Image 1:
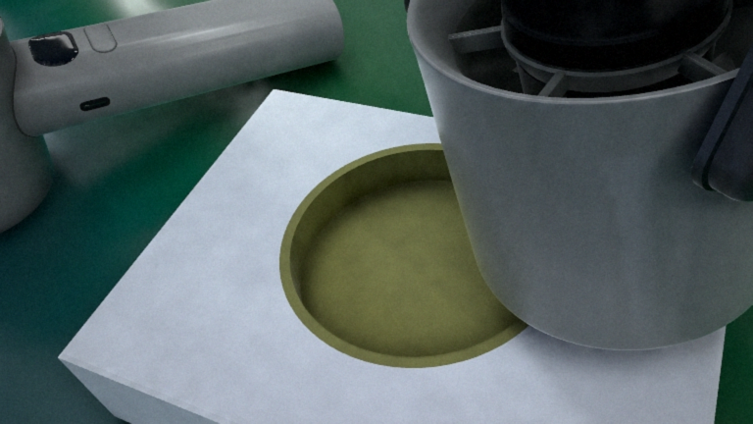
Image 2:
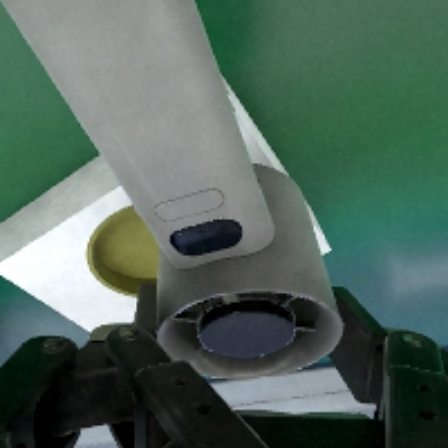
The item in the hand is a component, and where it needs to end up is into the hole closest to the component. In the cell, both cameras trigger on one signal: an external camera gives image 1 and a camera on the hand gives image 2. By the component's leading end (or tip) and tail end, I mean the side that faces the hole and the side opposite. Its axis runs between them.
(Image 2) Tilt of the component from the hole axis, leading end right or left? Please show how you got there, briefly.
Leading end at x=231, y=215
50 mm back along its center line: x=245, y=330
If it were straight, that would be at x=264, y=321
The difference has a component of 19.1 px left
At about 3.21 px/mm, that's 19.1 / 3.21 = 6.0 mm
Its tail end leans asin(6.0 / 50) = 7° that way, so its leading end points right
=> right

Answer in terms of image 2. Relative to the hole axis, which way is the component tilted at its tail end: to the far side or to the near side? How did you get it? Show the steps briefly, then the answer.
If it were straight, the component would be seen about 44° from end-on
It's seen about 48° from end-on
Its tail end leans 48 - 44 = 4° to the far side, so its leading end points to the near side
=> far side

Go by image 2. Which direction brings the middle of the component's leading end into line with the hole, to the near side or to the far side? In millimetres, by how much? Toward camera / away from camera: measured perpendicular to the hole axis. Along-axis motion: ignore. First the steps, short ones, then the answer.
Image 2: leading end at x=231, y=215, hole at x=157, y=254
Image 1: leading end at x=615, y=229, hole at x=418, y=239
Let g be the gap along the axis, d the offset away from image 2's camera, and s the offset to the right in image 2
s ≈ 32.8 mm
In image 2 it looks -11.1 mm out along the axis: 0.73 g + 0.68 d - 0.07 s = -11.1
In image 1 it looks -3.3 mm out along the axis: 0.64 g - 0.48 d - 0.6 s = -3.3
Solving: g = 8.8 mm, d = -22.4 mm
=> far side, 22.4 mm

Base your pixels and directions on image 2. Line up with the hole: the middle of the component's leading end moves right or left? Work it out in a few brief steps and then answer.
Leading end at x=231, y=215, hole at x=157, y=254
Gap along the axis ≈ 8.9 mm
Pushed straight in, it lands at x=226, y=200
Its miss has a component of 78.6 px right
Scale that way ≈ 2.4 px/mm
Offset = 78.6 / 2.4 = 32.8 mm
=> left

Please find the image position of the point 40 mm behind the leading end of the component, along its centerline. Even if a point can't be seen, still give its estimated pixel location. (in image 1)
x=611, y=55

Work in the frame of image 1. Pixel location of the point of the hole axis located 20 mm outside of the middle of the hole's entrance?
x=409, y=175

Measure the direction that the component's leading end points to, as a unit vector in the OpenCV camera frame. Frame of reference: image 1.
[0.26, 0.68, 0.69]

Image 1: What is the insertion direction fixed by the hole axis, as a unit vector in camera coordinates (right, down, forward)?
[0.14, 0.67, 0.73]

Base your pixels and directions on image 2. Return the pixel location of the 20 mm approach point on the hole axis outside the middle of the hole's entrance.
x=162, y=289

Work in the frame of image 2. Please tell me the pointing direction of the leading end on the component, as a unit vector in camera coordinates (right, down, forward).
[0.02, -0.76, 0.65]

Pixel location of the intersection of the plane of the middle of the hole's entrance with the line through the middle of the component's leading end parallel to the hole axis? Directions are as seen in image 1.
x=610, y=258
